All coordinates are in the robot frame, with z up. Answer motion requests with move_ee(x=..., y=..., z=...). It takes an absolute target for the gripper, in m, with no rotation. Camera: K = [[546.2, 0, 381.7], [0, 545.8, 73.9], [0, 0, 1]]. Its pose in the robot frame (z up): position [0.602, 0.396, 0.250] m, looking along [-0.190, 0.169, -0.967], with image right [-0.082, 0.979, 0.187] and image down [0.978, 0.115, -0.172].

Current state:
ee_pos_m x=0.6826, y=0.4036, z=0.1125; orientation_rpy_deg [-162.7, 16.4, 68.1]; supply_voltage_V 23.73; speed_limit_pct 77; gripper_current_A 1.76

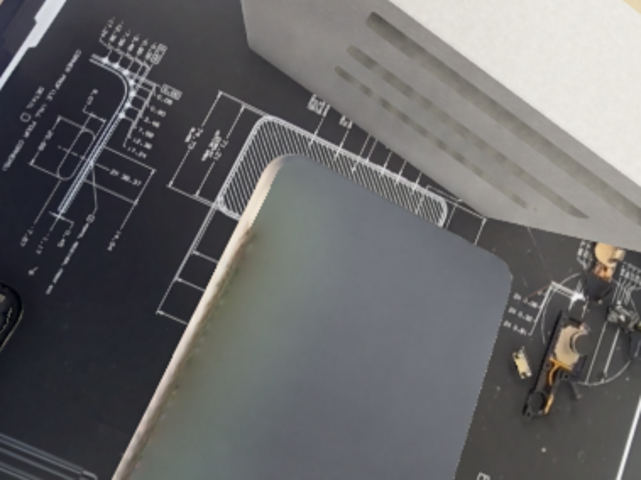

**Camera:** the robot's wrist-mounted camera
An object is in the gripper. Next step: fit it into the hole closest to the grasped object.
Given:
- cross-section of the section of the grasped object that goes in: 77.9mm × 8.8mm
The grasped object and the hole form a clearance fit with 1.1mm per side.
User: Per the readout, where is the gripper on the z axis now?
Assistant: 0.1125
